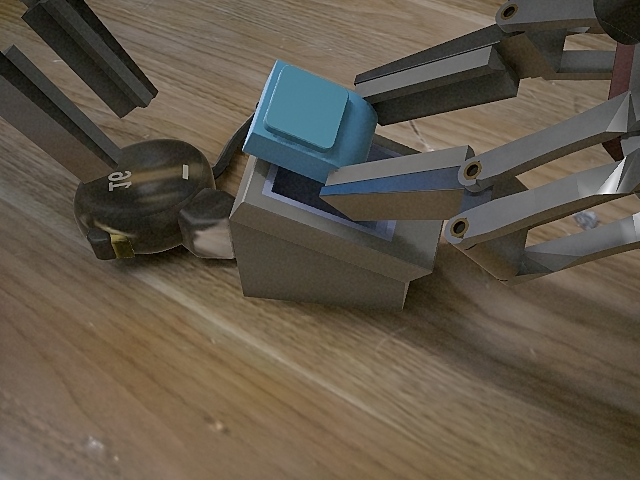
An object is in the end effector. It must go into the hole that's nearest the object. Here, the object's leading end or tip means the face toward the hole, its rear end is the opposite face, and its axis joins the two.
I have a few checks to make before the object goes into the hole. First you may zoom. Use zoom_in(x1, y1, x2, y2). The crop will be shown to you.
zoom_in(170, 0, 520, 350)
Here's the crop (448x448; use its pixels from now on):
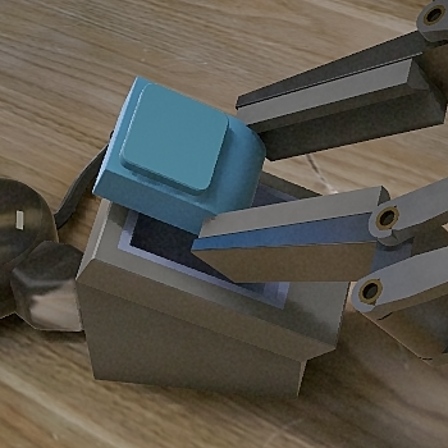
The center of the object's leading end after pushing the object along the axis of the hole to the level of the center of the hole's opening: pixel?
[174, 184]
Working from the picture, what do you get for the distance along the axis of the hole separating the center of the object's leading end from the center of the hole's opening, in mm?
5.7 mm
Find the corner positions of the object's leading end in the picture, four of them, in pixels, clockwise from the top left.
[122, 105], [261, 163], [236, 250], [91, 193]
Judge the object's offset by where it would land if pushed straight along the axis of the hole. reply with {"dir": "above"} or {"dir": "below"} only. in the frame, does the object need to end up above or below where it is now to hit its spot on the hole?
{"dir": "below"}
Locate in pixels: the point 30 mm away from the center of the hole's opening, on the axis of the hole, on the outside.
[252, 192]
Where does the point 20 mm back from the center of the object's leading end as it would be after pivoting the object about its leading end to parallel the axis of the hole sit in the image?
[200, 153]
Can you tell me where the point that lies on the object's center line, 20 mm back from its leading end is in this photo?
[199, 151]
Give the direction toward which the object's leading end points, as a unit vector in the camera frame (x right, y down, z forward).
[-0.29, 0.24, 0.92]
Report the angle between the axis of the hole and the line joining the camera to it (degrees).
27 degrees
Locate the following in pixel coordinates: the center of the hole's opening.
[217, 224]
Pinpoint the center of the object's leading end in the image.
[179, 178]
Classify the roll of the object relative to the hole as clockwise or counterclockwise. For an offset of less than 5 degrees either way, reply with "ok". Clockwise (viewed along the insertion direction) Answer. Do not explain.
ok
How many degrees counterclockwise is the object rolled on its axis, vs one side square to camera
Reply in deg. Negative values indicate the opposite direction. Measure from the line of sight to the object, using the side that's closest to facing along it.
17
